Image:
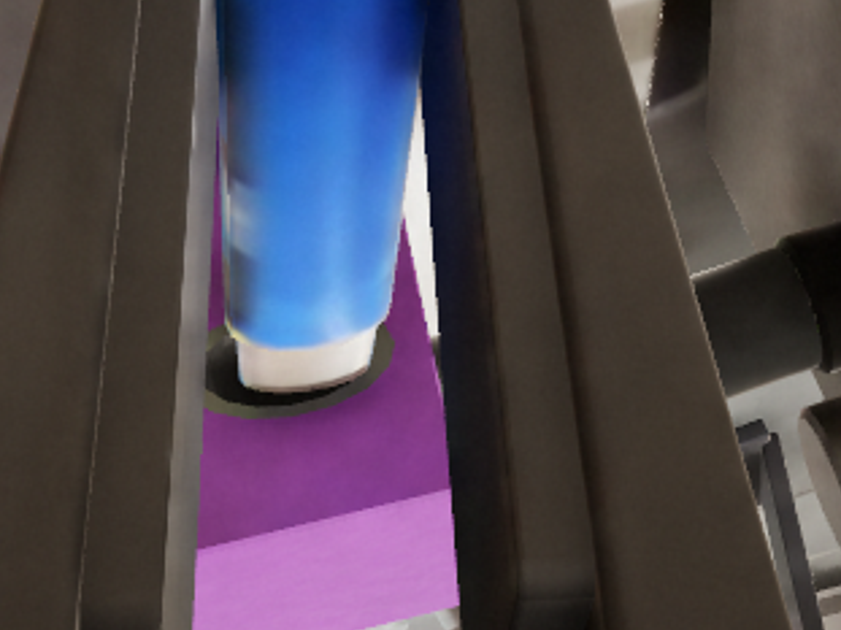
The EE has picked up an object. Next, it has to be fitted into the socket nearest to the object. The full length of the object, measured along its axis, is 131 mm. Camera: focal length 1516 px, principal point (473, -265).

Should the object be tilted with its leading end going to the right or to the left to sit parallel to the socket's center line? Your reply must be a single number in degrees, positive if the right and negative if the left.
4
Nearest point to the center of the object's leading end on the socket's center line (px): (284, 349)

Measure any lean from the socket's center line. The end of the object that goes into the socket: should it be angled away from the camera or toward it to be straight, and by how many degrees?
Toward the camera, 13°

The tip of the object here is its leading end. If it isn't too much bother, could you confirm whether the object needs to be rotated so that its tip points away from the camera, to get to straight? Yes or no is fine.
No

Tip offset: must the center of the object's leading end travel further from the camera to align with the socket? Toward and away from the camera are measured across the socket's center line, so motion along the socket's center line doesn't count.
Yes
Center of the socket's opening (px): (286, 359)
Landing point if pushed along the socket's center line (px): (307, 380)
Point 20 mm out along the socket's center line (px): (263, 264)
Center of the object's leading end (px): (305, 370)
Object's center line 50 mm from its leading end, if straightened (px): (243, 93)
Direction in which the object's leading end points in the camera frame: [-0.10, 0.60, 0.79]
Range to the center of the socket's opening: 18.1 cm
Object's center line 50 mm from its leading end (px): (315, 206)
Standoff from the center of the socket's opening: 2.3 mm
